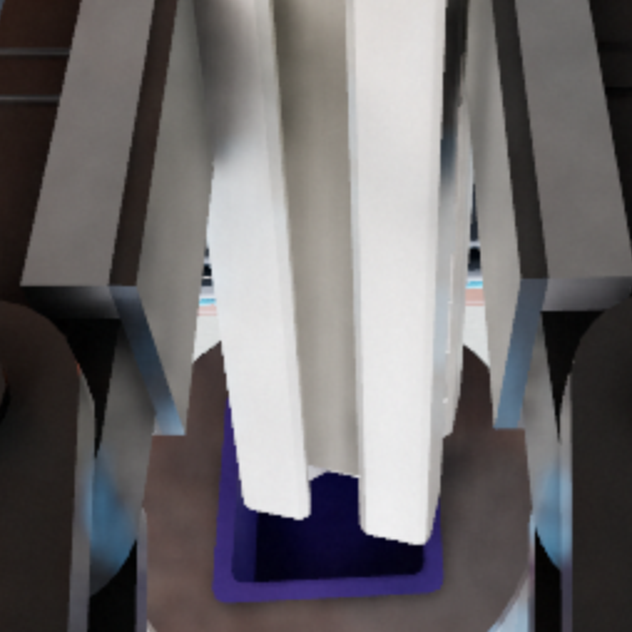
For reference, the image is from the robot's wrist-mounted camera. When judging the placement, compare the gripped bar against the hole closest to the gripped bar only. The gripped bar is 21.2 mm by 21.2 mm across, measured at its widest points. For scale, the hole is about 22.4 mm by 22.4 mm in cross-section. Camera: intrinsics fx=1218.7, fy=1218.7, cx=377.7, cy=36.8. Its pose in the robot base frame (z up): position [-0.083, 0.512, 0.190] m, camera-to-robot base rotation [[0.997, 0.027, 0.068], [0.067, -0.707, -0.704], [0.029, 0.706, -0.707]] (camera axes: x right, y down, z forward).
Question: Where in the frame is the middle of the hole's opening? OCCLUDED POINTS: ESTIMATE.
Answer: (328, 484)

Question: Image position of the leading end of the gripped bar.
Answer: (355, 442)

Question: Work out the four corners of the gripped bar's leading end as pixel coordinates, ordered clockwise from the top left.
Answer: (292, 350), (461, 382), (428, 546), (240, 506)

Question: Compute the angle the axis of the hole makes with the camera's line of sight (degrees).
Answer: 25°

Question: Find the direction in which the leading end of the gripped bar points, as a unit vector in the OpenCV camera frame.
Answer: [0.01, 0.77, 0.63]

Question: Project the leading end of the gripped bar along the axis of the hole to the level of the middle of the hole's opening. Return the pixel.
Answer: (362, 481)

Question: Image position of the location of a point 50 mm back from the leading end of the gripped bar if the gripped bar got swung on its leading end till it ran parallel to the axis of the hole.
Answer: (309, 171)

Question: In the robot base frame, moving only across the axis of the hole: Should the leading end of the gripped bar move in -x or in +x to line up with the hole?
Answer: -x

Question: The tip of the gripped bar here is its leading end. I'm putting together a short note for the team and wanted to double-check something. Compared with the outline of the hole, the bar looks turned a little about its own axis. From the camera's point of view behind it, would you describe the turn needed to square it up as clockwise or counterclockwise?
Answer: Counterclockwise

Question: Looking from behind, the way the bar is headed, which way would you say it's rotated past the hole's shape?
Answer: Clockwise.

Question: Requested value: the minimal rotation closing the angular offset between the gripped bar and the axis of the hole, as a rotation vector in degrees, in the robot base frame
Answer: [6, 1, 4]

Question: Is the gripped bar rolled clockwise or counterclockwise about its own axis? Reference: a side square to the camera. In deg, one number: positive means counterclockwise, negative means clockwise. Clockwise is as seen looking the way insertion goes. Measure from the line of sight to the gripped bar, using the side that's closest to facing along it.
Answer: -15

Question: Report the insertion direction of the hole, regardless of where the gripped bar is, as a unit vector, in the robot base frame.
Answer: [0.13, -0.99, 0.00]

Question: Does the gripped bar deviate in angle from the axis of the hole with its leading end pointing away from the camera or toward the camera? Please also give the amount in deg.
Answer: Toward, 5°

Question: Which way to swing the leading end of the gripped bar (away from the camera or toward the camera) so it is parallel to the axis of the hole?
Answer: Away

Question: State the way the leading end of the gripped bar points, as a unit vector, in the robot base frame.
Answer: [0.07, -0.99, 0.10]

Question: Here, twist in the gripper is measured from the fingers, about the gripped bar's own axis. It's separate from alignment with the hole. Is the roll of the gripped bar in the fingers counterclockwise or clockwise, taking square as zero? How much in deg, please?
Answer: Clockwise, 13°

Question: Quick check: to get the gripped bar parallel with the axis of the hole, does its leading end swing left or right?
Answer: Right
